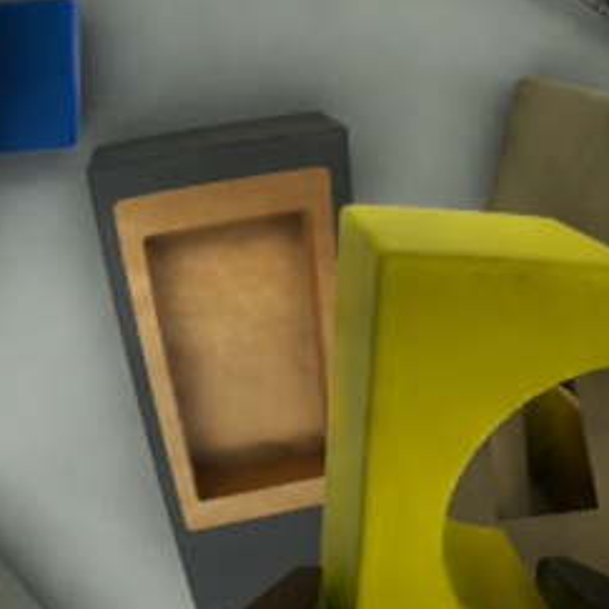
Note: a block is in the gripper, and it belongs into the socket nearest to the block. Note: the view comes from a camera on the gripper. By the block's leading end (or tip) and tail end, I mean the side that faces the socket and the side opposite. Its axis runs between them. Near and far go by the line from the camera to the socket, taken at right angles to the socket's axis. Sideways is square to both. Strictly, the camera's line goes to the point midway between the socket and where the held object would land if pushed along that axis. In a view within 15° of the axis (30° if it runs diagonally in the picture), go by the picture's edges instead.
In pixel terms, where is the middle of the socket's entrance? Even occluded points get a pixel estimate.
[248, 367]

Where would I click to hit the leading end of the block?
[428, 414]

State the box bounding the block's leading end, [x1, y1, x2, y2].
[318, 202, 555, 581]

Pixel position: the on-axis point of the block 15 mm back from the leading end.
[455, 466]

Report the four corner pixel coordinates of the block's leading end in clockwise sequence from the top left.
[338, 202], [555, 217], [491, 573], [318, 581]

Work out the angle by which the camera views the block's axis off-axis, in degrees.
30

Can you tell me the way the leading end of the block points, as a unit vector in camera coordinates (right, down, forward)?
[-0.12, -0.49, 0.86]

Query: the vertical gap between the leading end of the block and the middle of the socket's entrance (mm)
48.5

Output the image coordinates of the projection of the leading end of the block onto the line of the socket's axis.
[292, 513]

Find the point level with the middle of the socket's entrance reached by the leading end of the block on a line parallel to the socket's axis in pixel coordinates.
[345, 293]

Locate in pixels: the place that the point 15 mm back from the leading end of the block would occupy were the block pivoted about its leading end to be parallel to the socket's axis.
[467, 474]

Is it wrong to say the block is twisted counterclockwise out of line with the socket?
Yes

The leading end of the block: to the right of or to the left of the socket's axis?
right

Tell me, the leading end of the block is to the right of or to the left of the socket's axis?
right

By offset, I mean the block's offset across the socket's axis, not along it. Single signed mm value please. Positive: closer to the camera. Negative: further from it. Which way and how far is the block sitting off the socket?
6.0

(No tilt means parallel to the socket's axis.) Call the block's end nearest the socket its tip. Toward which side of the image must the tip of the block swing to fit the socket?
Left

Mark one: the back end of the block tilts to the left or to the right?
left

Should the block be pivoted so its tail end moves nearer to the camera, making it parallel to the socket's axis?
no

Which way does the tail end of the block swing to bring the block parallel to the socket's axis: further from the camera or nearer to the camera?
further

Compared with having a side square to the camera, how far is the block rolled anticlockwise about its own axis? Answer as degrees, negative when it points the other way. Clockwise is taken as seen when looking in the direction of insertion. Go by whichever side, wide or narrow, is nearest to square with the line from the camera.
-31
